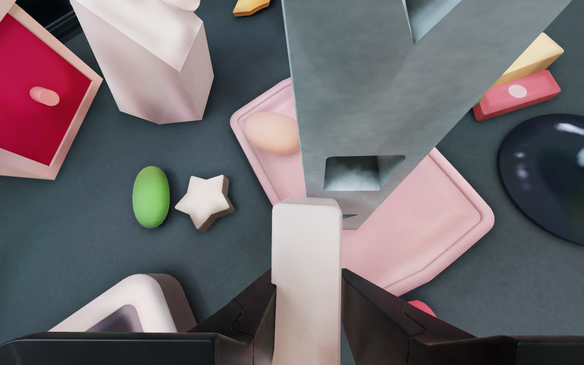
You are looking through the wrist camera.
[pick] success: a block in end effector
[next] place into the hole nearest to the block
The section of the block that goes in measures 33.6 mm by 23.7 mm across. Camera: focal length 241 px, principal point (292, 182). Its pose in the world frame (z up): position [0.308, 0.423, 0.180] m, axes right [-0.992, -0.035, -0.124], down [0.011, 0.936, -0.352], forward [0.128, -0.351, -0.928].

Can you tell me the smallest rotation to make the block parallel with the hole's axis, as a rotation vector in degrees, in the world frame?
[22, 0, 2]

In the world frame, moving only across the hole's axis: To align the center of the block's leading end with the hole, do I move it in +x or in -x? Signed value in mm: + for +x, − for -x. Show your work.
Move right ≈ 18.5 mm, along [-1.00, 0.00, 0.04]
Move away from the camera ≈ -3.4 mm, along [-0.04, 0.00, -1.00]
x: 18.5 × -1.0 + -3.4 × -0.04 = -18.4 mm
Answer: -18.4

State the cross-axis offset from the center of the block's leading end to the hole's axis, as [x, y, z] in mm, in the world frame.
[-18.4, 0.0, 4.1]

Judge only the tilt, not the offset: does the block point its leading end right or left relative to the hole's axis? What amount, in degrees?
Right, 3°

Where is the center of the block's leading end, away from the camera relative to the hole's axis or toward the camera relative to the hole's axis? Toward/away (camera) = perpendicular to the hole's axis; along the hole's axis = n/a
Away

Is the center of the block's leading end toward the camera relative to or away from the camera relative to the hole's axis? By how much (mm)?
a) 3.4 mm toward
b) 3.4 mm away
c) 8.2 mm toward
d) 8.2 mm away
b

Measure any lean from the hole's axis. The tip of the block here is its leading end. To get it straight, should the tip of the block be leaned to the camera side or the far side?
Lean it 22° to the far side.

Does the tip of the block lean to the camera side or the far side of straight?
It leans to the camera side, by 22°.

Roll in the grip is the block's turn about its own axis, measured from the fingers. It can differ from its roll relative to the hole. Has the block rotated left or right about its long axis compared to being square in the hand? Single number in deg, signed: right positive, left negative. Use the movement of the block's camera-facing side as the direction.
-10

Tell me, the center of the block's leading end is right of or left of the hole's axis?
Left

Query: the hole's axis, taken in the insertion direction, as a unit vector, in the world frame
[0.00, -1.00, 0.00]

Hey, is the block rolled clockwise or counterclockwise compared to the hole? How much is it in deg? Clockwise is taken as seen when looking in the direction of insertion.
Counterclockwise, 2°

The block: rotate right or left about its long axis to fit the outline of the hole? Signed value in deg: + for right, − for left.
2

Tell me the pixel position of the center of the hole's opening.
(357, 176)

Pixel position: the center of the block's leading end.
(309, 199)

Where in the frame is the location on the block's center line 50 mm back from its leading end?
(306, 325)

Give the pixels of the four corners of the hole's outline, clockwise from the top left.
(326, 155), (407, 155), (379, 191), (323, 190)

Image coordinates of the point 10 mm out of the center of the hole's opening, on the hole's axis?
(359, 201)

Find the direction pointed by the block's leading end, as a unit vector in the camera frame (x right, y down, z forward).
[0.02, -1.00, -0.02]

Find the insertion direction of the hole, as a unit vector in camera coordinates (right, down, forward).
[0.03, -0.94, 0.35]

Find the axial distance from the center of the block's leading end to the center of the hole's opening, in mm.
7.8 mm

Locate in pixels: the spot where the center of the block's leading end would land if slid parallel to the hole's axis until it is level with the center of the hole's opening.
(309, 180)
